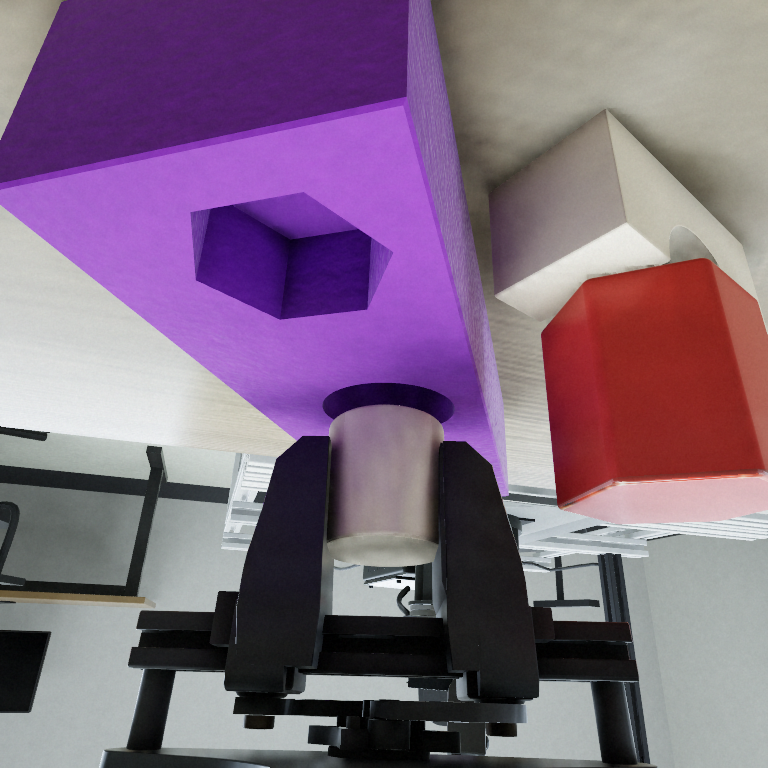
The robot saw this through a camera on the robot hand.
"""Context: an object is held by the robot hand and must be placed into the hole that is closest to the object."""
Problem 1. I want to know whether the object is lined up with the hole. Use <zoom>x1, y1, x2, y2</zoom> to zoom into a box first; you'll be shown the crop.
<zoom>180, 320, 480, 620</zoom>
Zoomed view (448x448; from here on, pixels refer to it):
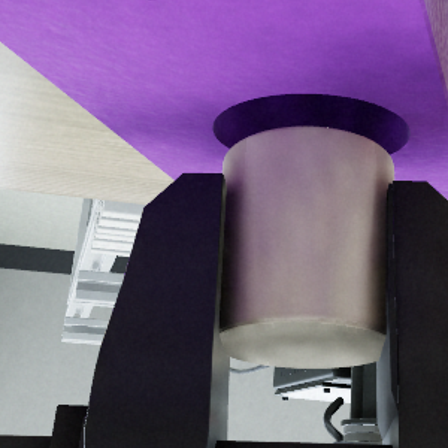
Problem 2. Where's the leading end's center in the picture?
(308, 165)
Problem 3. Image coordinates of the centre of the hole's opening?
(311, 134)
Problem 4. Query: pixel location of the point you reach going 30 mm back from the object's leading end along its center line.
(304, 343)
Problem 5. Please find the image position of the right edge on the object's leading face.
(393, 167)
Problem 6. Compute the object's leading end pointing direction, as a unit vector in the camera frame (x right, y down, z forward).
[0.02, -0.86, 0.52]
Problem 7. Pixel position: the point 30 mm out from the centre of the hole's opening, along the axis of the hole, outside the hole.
(305, 313)
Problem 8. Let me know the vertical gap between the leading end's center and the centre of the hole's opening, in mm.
4.9 mm
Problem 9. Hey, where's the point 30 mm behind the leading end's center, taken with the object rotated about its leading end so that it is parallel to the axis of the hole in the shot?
(302, 347)
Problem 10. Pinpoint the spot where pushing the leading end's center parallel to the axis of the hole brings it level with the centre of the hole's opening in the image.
(309, 138)
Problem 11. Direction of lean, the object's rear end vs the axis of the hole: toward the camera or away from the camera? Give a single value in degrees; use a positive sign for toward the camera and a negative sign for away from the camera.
6.7
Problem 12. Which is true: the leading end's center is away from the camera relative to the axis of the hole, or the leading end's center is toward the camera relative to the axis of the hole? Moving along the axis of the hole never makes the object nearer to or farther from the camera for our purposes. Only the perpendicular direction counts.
away
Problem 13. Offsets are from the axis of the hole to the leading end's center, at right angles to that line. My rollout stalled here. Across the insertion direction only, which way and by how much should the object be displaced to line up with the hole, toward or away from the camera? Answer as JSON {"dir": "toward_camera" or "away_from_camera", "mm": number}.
{"dir": "toward_camera", "mm": 1.9}
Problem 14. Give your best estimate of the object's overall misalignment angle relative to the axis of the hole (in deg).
6.7°
